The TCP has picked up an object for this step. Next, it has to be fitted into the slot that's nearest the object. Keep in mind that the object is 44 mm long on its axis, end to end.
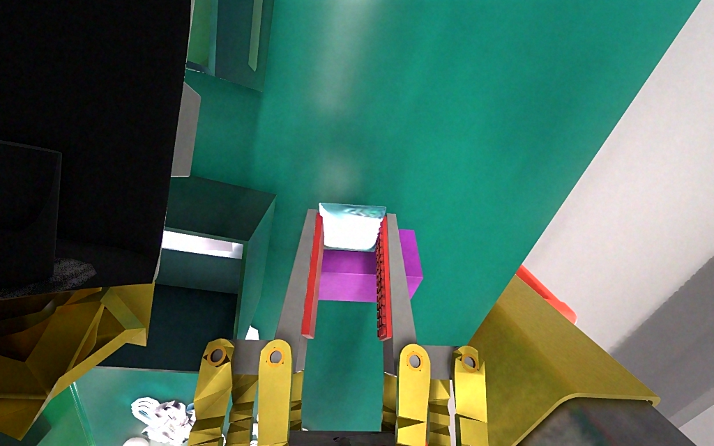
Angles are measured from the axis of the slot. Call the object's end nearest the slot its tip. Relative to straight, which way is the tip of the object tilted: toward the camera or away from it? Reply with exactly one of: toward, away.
away
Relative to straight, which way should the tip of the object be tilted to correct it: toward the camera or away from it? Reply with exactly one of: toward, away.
toward
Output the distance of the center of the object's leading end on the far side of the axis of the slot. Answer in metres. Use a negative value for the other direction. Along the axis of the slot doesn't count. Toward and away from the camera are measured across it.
-0.004
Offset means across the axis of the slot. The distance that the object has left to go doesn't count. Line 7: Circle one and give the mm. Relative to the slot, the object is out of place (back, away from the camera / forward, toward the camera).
Forward, toward the camera, 4 mm
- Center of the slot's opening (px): (349, 246)
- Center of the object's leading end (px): (349, 250)
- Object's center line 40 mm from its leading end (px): (352, 210)
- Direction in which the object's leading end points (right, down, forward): [-0.07, 0.58, 0.81]
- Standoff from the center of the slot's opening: 0.002 m
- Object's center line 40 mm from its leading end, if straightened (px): (352, 204)
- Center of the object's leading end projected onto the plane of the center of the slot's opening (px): (349, 251)
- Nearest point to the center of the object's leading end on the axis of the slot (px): (349, 245)
